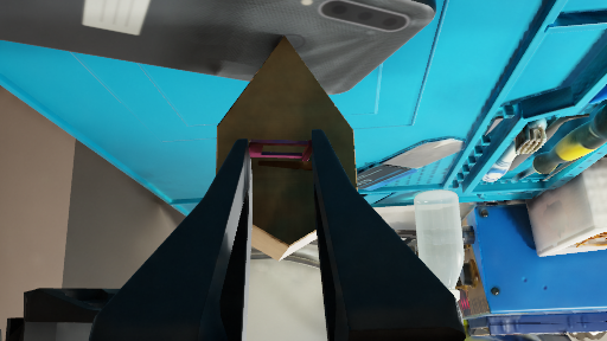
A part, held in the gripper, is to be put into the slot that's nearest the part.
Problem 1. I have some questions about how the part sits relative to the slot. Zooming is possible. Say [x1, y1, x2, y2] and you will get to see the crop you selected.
[190, 90, 360, 260]
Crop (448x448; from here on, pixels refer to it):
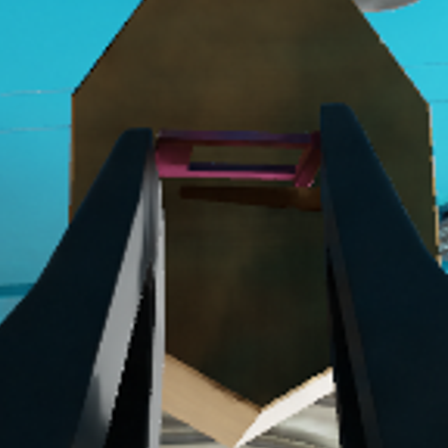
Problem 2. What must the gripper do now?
Move the part 3.9 mm to the right and 2.7 mm away from the viewer. Then slide it straight in.
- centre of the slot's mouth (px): [257, 198]
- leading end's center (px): [230, 178]
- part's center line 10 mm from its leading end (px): [241, 148]
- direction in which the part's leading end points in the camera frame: [-0.17, 0.31, 0.94]
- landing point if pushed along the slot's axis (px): [220, 206]
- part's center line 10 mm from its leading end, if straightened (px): [240, 149]
